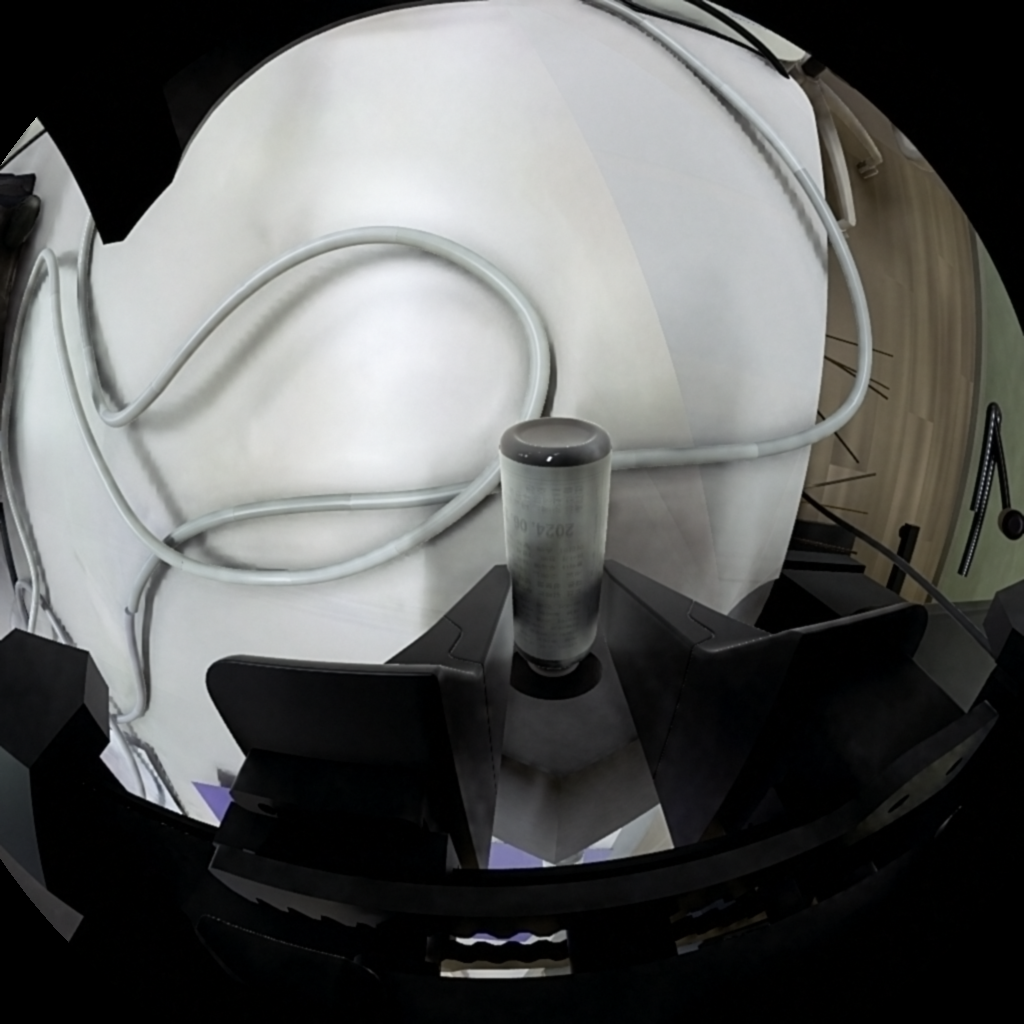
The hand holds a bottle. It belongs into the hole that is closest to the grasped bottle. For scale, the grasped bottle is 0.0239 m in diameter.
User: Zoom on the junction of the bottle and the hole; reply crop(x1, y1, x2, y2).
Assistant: crop(260, 300, 690, 730)
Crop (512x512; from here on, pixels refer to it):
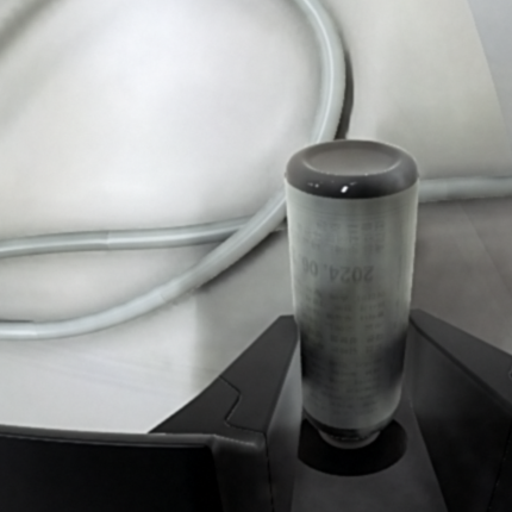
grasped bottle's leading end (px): (349,424)
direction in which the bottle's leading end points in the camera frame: [0.05, 0.86, 0.51]
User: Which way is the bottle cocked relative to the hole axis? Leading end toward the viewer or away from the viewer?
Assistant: away
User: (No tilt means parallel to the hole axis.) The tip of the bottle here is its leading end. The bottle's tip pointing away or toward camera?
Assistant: away
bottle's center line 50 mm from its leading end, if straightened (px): (351,230)
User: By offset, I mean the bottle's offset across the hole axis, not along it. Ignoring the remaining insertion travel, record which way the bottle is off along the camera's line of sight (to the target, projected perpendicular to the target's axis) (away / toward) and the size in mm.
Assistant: Away, 3.3 mm
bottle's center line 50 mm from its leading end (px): (352,254)
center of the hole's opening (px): (349,438)
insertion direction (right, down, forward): [0.03, 0.96, 0.26]
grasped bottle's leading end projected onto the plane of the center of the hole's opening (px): (349,431)
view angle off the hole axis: 53.7°
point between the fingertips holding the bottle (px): (344,334)
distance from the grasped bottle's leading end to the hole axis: 3.3 mm
